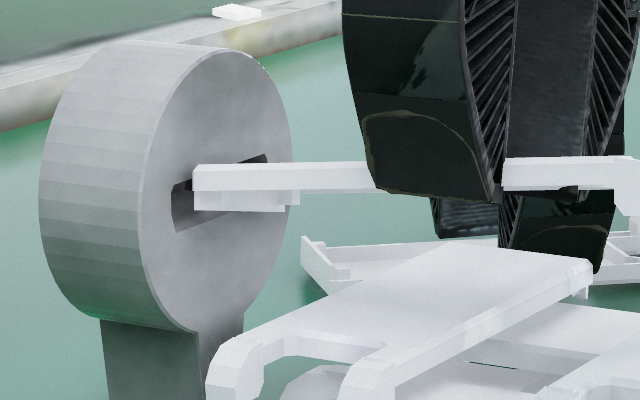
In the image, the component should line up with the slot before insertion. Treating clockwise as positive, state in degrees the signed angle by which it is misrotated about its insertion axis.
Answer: +12.2°

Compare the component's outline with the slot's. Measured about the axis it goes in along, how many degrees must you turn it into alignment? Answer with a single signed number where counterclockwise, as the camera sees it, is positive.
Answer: +12.2 degrees

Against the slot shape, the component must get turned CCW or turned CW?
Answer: CCW

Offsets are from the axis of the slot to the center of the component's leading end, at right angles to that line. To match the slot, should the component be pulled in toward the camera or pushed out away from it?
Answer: Pulled in

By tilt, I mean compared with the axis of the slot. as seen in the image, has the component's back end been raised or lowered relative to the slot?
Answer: it's been raised.

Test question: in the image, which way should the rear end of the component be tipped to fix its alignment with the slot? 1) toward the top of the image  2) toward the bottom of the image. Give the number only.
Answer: 2

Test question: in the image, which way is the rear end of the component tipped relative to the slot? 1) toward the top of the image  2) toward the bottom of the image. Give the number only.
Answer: 1

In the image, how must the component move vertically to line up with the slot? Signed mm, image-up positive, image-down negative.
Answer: -1 mm

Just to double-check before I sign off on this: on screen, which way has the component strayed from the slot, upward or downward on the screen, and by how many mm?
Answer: Upward, 1 mm

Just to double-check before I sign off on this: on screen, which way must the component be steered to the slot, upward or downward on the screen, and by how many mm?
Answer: Downward, 1 mm
